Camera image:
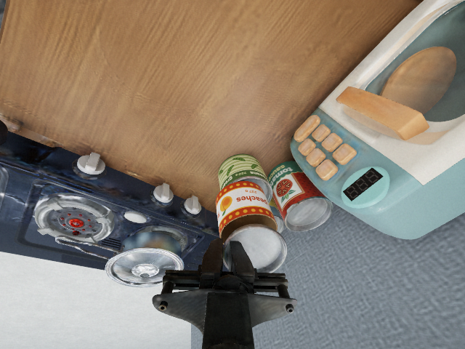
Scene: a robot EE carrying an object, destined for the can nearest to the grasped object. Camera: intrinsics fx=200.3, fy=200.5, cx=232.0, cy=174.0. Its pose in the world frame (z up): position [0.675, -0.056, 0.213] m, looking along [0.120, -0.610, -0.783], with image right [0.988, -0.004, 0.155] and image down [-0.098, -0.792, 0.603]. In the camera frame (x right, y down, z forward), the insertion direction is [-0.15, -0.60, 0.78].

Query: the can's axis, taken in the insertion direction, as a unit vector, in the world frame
[0.00, 0.00, -1.00]
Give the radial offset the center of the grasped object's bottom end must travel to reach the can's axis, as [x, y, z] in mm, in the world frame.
[-0.8, 0.5, 0.0]
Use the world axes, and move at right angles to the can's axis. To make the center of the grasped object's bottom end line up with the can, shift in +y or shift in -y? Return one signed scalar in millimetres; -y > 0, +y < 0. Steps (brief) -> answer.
Move right ≈ -0.6 mm, along [0.98, 0.20, 0.00]
Move away from the camera ≈ -0.6 mm, along [0.20, -0.98, 0.00]
y: -0.6 × 0.2 + -0.6 × -0.98 = 0.5 mm
Final answer: -0.5
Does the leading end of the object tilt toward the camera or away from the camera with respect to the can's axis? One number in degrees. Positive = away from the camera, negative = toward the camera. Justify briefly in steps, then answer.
Leading end at (253, 247)
10 mm back along its center line: (254, 254)
If it were straight, that would be at (255, 256)
The difference has a component of 1.4 px toward the camera
At about 0.52 px/mm, that's 1.4 / 0.52 = 2.7 mm
Its back end leans asin(2.7 / 10) = 16° that way, so its leading end points away from the camera
Final answer: 16
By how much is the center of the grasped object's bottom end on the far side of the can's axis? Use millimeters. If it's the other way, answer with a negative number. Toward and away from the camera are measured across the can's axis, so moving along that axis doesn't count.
0.6
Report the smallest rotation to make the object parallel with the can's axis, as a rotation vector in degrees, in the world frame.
[15, 5, 0]
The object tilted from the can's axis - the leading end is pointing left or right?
right
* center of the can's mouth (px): (249, 233)
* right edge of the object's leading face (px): (281, 240)
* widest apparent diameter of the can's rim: 56 px
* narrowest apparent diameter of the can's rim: 34 px
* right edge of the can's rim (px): (276, 226)
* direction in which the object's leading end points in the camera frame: [-0.06, -0.38, 0.92]
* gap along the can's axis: 17.5 mm
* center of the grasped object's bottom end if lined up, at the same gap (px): (252, 247)
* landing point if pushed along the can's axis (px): (249, 233)
